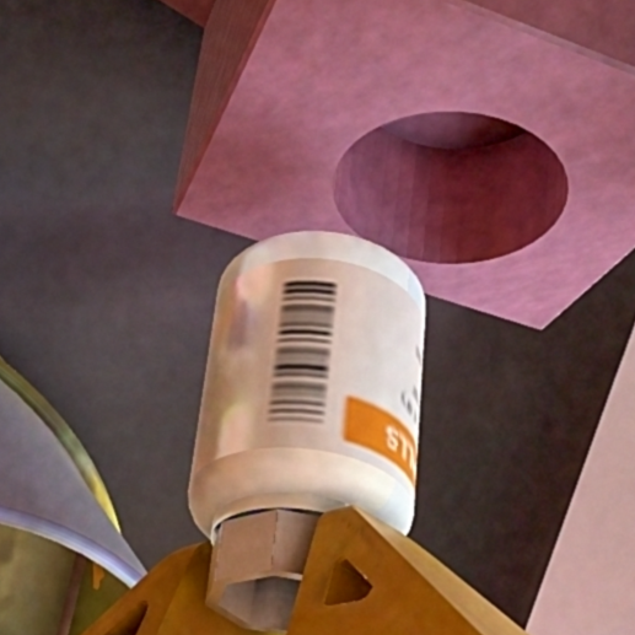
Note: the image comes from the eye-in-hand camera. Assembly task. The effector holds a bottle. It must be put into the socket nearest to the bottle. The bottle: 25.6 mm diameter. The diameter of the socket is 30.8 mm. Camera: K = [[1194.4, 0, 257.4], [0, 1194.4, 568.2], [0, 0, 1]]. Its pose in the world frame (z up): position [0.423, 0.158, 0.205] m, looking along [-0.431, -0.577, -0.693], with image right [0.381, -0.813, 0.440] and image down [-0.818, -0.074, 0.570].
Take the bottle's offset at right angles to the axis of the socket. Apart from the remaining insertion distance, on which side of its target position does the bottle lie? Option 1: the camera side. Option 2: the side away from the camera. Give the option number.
1
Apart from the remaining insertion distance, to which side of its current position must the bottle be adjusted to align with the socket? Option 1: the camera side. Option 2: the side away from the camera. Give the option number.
2
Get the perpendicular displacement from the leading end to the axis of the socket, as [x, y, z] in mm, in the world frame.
[1.7, -14.1, 6.1]
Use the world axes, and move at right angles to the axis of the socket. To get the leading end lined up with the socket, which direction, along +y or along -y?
-y
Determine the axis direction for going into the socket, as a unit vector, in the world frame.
[0.66, -0.23, -0.72]
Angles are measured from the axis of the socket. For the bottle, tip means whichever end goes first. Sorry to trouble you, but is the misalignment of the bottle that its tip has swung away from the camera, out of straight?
Yes
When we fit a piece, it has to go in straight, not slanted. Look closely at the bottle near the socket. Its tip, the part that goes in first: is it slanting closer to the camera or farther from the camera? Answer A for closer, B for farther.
B
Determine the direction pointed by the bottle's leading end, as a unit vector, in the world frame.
[0.61, -0.25, -0.75]
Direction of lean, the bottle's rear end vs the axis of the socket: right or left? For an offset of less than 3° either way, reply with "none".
none
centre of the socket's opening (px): (448, 194)
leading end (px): (321, 295)
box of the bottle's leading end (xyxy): [219, 225, 425, 354]
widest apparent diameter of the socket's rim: 236 px
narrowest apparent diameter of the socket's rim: 152 px
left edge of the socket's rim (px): (332, 185)
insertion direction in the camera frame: [0.12, -0.93, 0.35]
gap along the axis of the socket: 20.3 mm
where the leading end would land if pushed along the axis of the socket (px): (338, 162)
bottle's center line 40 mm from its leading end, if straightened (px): (284, 597)
